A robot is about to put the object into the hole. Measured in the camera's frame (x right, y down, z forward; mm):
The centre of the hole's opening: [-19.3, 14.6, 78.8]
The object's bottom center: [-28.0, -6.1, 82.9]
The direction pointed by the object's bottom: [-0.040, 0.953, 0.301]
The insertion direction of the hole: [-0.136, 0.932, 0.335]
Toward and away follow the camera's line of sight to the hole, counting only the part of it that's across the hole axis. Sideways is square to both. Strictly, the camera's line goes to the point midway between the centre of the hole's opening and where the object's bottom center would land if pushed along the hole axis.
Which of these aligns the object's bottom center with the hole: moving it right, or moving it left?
Right
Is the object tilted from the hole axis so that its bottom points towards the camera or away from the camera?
Towards
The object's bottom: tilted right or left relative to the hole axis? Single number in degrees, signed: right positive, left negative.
4.7
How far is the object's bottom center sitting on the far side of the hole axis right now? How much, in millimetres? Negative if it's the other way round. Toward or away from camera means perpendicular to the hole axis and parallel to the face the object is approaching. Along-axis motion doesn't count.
13
